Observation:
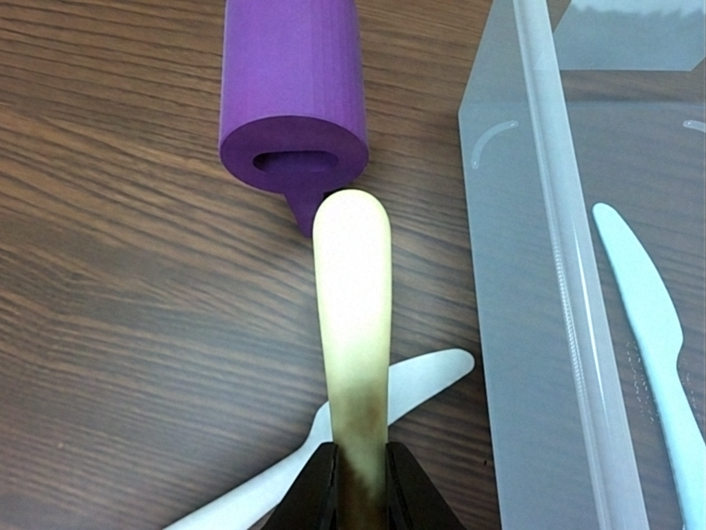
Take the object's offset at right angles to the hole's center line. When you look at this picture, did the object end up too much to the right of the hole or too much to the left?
right
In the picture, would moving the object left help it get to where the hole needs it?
Yes
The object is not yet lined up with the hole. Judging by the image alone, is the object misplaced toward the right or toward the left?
Toward the right
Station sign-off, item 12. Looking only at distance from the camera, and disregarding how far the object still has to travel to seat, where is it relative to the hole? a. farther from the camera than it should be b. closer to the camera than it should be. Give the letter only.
b
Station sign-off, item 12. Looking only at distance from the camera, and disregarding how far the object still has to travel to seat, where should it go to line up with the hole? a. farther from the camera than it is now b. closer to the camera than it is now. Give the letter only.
a
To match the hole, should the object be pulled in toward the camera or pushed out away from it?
Pushed out
